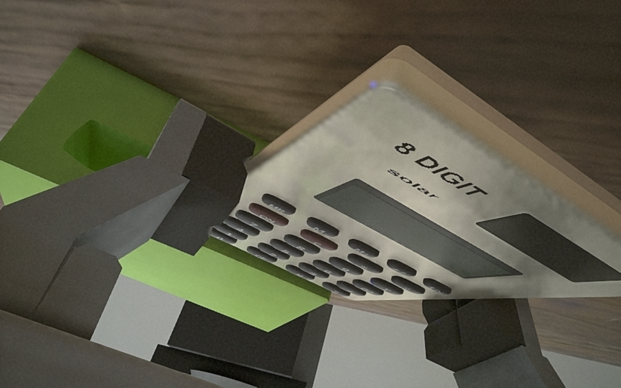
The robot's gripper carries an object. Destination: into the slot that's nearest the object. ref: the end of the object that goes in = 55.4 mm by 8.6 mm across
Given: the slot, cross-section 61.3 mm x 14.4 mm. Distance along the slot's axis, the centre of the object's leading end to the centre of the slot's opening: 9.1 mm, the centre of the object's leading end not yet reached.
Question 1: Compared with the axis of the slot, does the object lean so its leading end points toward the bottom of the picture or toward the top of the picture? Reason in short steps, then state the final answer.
Leading end at [272, 253]
50 mm back along its center line: [385, 229]
If it were straight, that would be at [361, 172]
The difference has a component of 49.1 px toward the bottom of the picture
At about 4.89 px/mm, that's 49.1 / 4.89 = 10.0 mm
Its rear end leans asin(10.0 / 50) = 12° that way, so its leading end points toward the top of the picture
Final answer: Up
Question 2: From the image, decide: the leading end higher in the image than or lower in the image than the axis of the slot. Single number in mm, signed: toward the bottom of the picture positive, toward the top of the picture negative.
20.7
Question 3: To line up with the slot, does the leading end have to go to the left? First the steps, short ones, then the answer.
Leading end at [272, 253], slot at [175, 181]
Gap along the axis ≈ 9.1 mm
Pushed straight in, it lands at [262, 262]
Its miss has a component of 93.5 px to the right
Scale that way ≈ 3.45 px/mm
Offset = 93.5 / 3.45 = 27.1 mm
Final answer: Yes
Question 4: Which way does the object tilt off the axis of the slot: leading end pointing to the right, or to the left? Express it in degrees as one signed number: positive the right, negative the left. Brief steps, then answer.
Leading end at [272, 253]
50 mm back along its center line: [385, 229]
If it were straight, that would be at [361, 172]
The difference has a component of 23.8 px to the right
At about 4.77 px/mm, that's 23.8 / 4.77 = 5.0 mm
Its rear end leans asin(5.0 / 50) = 6° that way, so its leading end points to the left
Final answer: -6
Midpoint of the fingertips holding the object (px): [352, 217]
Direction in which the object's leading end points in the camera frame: [-0.48, 0.19, 0.85]
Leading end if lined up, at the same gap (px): [181, 167]
